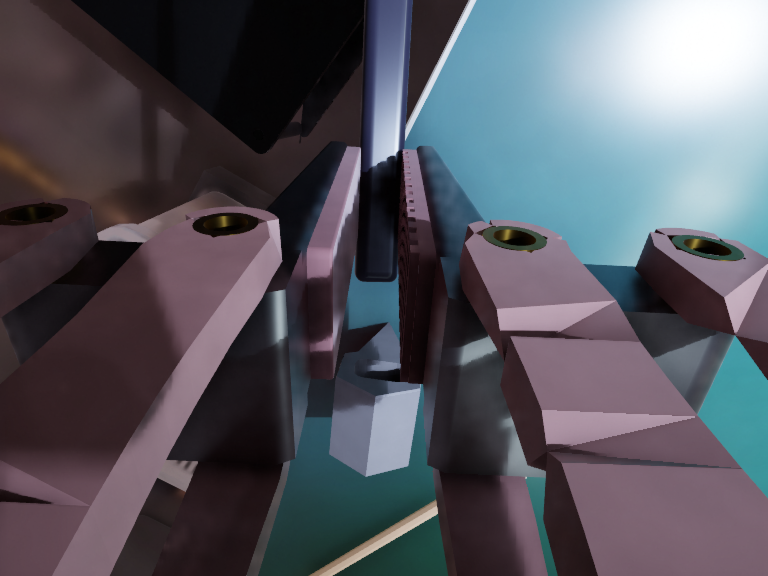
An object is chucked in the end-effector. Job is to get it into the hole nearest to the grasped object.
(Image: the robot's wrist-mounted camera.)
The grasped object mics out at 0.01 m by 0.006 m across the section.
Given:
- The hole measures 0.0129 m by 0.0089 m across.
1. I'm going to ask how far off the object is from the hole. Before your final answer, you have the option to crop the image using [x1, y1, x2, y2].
[220, 90, 530, 400]
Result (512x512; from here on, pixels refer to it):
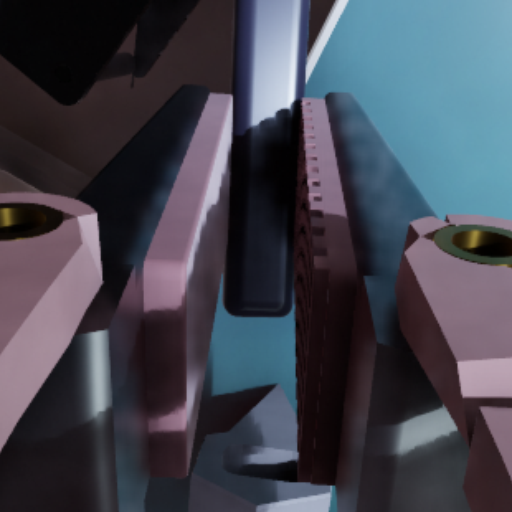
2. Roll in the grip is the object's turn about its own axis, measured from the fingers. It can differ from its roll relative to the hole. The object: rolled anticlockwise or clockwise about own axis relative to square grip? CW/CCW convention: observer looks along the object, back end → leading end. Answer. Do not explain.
anticlockwise
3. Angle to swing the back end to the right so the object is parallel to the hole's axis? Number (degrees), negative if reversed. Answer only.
+4
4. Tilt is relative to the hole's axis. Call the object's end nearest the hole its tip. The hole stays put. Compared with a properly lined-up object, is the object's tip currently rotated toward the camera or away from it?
The tip is rotated 10° toward the camera.
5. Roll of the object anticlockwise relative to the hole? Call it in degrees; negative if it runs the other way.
+14
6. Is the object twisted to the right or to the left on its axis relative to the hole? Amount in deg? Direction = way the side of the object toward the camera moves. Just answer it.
right, 14 degrees
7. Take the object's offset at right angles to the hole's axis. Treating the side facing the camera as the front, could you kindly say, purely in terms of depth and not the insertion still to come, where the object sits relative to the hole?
Behind it
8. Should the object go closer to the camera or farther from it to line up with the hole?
Closer
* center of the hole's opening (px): x=264, y=462
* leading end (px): x=256, y=315
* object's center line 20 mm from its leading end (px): x=263, y=174
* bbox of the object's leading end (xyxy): [222, 311, 291, 320]
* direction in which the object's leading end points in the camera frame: [-0.05, 0.98, 0.20]
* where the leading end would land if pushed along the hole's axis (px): x=242, y=446
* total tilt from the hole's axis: 10 degrees
